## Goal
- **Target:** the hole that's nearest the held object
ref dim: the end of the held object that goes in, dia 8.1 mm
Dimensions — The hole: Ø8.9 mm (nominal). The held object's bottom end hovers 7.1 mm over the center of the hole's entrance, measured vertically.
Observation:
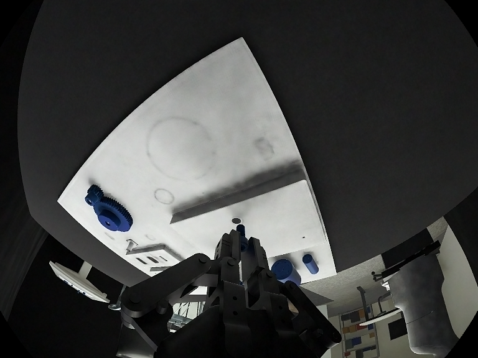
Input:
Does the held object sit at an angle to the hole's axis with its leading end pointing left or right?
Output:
left

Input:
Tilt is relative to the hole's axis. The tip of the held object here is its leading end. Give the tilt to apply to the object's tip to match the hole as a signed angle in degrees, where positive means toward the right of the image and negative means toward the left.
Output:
+3°

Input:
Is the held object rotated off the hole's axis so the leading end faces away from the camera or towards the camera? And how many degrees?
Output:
away, 16 deg

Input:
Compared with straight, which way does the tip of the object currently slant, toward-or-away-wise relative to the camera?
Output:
Away from the camera

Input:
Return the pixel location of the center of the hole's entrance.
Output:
[236, 221]

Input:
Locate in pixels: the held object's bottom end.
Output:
[240, 227]

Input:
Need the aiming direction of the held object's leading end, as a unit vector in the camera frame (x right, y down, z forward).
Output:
[0.00, -0.39, 0.92]

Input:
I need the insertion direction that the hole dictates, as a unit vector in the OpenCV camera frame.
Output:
[0.07, -0.62, 0.78]

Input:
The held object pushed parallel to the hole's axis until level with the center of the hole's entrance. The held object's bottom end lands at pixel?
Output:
[241, 221]
